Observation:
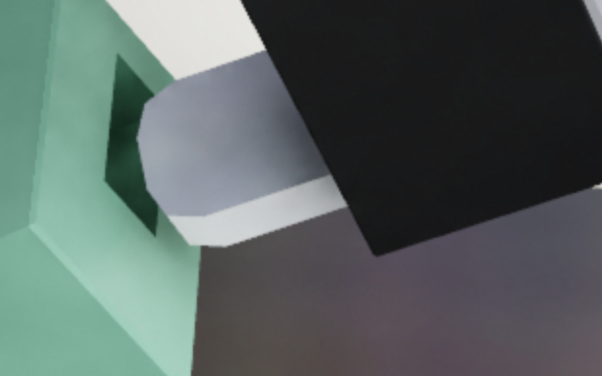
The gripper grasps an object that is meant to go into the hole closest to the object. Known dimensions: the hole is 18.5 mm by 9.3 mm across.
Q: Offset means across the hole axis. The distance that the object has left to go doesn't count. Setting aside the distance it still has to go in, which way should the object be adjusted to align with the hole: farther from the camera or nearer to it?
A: Farther
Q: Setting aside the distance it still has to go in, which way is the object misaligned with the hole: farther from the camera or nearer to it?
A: Nearer
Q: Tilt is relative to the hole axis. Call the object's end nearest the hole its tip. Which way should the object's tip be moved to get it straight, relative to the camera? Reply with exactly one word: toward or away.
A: away
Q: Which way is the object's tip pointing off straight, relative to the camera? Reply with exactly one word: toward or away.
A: toward
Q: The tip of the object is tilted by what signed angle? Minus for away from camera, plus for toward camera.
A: +12.7°
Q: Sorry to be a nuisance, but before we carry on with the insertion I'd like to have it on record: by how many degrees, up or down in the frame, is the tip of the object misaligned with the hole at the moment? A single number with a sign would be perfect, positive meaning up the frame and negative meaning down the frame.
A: +4.5°
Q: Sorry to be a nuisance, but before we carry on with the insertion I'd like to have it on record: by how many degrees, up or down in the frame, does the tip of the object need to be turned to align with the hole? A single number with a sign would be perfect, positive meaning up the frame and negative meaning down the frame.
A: -4.5°
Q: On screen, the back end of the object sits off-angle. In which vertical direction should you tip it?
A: Up
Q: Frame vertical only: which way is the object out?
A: Toward the bottom
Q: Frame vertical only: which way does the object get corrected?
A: Toward the top
